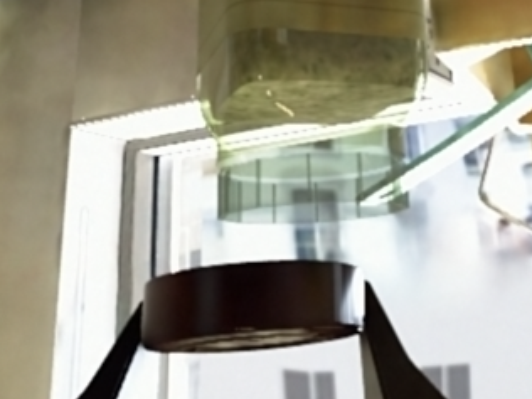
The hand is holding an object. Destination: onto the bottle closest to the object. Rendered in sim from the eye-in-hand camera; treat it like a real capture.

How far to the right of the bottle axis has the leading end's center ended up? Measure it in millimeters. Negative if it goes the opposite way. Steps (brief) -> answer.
Leading end at (255, 279), bottle at (313, 213)
Gap along the axis ≈ 11.5 mm
Pushed straight on, it lands at (255, 222)
Its miss has a component of 59.0 px left
Scale that way ≈ 4.83 px/mm
Offset = 59.0 / 4.83 = 12.2 mm
Answer: -12.2

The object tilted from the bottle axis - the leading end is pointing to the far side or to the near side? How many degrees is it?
Far side, 7°

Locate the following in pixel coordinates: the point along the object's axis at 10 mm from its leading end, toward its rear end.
(256, 331)

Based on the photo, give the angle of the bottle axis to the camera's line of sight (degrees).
84°

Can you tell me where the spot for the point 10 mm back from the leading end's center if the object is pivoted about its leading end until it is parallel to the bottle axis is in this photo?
(255, 331)
